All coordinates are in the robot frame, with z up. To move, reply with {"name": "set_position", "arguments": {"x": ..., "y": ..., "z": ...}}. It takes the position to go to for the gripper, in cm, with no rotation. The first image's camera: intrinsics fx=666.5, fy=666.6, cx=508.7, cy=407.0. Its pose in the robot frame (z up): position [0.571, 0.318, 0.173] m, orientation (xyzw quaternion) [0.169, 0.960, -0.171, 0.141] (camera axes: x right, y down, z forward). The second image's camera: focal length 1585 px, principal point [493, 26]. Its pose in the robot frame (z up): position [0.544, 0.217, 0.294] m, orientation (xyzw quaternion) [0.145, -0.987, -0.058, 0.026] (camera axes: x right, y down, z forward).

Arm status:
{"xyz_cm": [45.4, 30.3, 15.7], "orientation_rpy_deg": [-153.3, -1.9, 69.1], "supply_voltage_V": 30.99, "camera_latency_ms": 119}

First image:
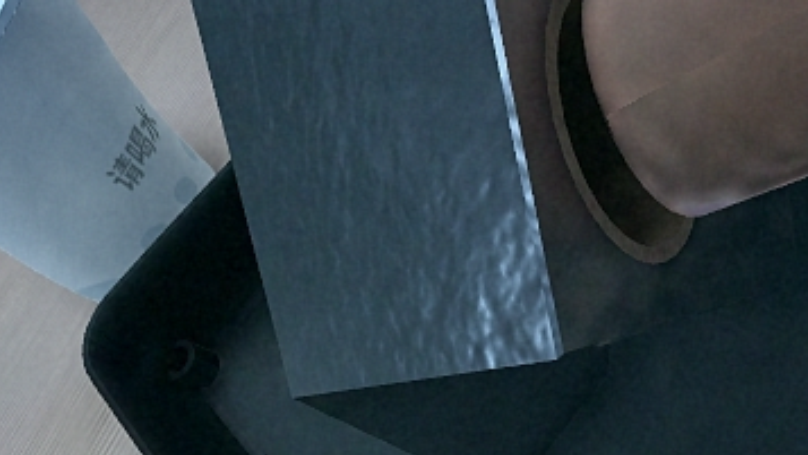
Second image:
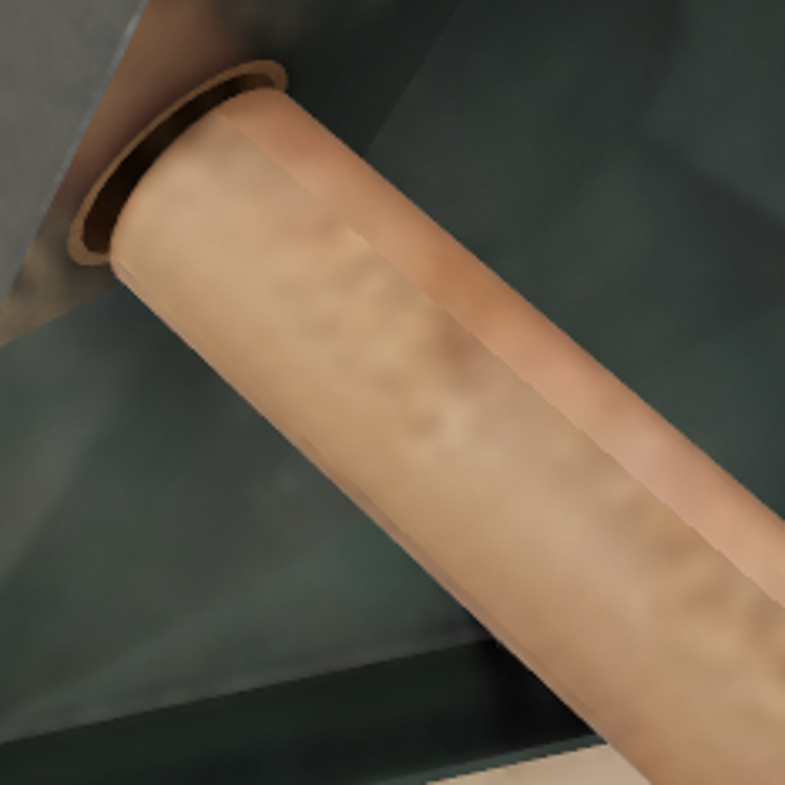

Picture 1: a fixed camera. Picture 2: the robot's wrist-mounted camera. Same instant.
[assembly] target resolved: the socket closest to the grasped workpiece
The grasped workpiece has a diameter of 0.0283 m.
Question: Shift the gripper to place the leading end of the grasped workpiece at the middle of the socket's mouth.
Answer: {"name": "set_position", "arguments": {"x": 45.7, "y": 30.2, "z": 15.4}}
